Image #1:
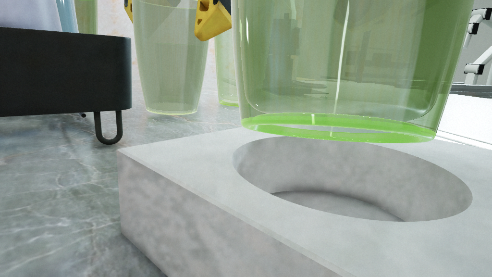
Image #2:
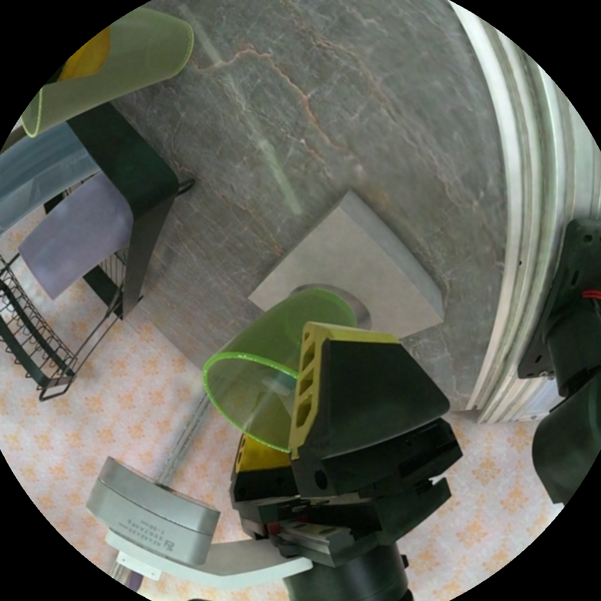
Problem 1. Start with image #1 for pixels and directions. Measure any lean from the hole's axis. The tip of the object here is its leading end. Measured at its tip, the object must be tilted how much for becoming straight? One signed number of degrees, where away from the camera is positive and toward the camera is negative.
+17°
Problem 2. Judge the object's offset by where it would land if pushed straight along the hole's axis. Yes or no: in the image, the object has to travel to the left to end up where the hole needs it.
No
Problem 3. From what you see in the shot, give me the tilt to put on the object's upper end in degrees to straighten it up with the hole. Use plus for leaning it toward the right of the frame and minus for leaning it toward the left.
4°
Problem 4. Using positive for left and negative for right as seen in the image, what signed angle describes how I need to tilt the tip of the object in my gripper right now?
4°
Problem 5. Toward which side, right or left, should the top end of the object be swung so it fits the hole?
right
